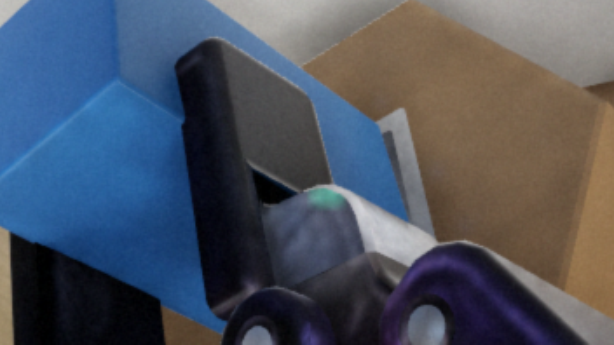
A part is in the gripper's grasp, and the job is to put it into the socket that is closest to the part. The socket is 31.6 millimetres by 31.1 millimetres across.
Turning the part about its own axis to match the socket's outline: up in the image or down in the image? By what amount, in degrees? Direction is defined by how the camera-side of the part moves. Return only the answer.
4° down

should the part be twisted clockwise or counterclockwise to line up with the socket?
clockwise

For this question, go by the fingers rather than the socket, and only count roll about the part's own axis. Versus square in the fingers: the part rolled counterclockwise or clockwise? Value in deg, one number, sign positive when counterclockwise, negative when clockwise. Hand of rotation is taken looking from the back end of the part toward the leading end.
3

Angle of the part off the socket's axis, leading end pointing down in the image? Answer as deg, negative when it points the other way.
-3

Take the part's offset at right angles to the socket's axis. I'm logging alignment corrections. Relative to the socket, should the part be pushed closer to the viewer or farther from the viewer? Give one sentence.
It should be pushed farther from the viewer.

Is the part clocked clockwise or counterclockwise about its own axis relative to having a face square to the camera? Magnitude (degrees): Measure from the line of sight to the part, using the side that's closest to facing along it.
35° clockwise

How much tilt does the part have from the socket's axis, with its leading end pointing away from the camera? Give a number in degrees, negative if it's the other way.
-1

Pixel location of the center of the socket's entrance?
(329, 243)

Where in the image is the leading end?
(329, 240)

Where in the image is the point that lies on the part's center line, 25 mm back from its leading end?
(221, 175)

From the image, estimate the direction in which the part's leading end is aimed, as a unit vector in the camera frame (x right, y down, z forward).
[0.70, 0.46, 0.55]

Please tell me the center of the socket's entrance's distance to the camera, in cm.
17.8 cm

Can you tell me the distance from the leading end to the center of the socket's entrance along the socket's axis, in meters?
0.0044

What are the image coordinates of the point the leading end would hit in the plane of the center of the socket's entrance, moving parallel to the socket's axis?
(344, 252)

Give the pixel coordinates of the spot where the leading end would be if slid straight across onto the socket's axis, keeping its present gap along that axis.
(313, 231)

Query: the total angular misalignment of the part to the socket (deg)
3
